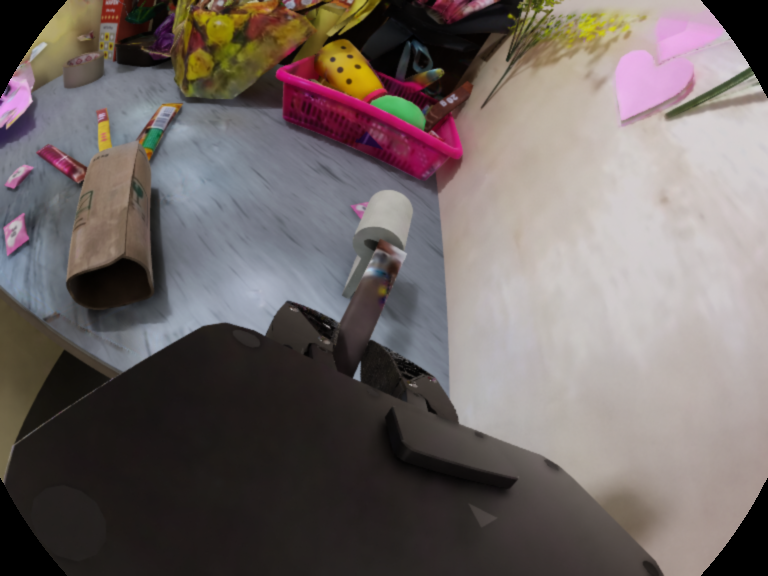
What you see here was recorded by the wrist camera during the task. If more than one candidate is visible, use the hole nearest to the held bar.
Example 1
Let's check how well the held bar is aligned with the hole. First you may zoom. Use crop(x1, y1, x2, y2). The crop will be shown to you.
crop(320, 200, 490, 370)
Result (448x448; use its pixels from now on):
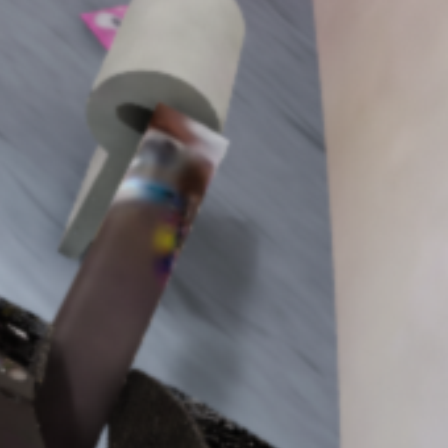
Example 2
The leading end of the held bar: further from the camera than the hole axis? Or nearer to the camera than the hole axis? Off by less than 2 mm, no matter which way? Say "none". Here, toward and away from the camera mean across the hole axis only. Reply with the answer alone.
Nearer
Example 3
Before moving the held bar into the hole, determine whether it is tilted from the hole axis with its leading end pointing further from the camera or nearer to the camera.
Nearer
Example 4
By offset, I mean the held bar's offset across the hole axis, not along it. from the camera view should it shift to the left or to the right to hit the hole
to the left
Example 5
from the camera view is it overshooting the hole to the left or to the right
to the right
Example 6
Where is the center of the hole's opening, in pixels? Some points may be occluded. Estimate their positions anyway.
[152, 125]
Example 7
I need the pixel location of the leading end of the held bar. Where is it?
[194, 121]
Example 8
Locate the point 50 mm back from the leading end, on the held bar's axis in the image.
[123, 275]
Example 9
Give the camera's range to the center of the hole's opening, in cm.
21.8 cm
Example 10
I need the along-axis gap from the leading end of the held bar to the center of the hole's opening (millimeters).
2.7 mm
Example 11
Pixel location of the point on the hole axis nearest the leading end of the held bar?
[150, 131]
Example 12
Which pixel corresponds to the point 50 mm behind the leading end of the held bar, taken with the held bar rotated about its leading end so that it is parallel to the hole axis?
[157, 263]
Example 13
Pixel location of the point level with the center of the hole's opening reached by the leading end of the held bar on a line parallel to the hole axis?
[196, 114]
